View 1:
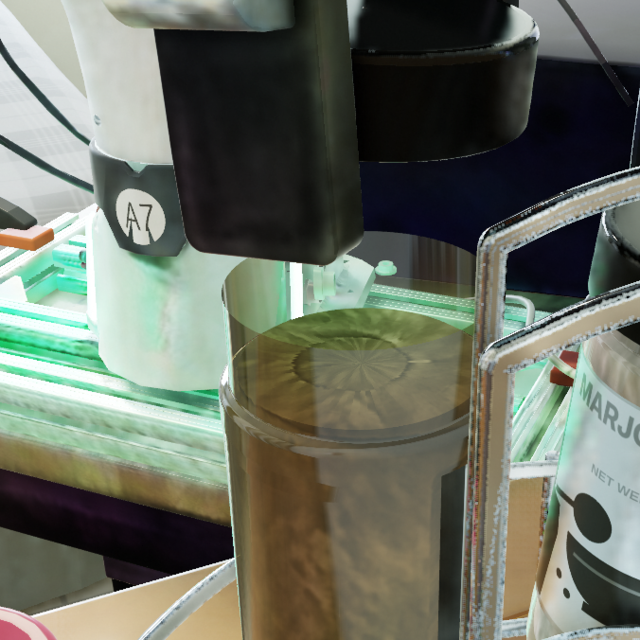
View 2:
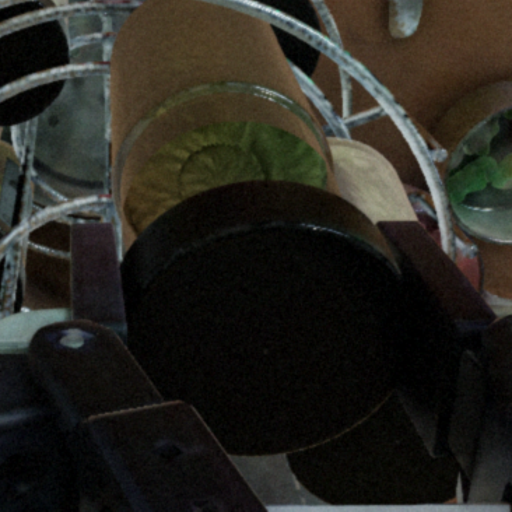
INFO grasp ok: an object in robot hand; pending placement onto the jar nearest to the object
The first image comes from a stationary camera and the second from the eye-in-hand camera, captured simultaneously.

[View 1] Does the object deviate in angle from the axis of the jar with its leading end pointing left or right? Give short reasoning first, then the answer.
Leading end at [358, 105]
10 mm back along its center line: [363, 28]
If it were straight, that would be at [356, 28]
The difference has a component of 6.9 px right
At about 7.77 px/mm, that's 6.9 / 7.77 = 0.9 mm
Its back end leans asin(0.9 / 10) = 5° that way, so its leading end points left
Answer: Left
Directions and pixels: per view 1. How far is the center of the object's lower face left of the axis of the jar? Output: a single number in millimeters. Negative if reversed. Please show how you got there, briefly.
Leading end at [358, 105], jar at [361, 362]
Gap along the axis ≈ 39.1 mm
Pushed straight on, it lands at [363, 362]
Its miss has a component of 2.6 px right
Scale that way ≈ 6.64 px/mm
Offset = 2.6 / 6.64 = 0.4 mm
Answer: -0.4
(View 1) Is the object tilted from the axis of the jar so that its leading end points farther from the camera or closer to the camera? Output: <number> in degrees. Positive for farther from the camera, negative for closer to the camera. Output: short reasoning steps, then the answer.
If it were straight, the object would be seen about 74° from end-on
It's seen about 73° from end-on
Its back end leans 74 - 73 = 1° closer to the camera, so its leading end points farther from the camera
Answer: 1
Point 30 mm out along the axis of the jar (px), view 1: [356, 170]
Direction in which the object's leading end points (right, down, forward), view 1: [-0.07, 0.85, 0.51]
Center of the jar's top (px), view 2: [224, 191]
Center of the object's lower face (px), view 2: [251, 300]
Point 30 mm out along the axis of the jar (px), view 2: [244, 269]
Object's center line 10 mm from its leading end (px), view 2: [262, 340]
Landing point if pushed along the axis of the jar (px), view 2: [224, 193]
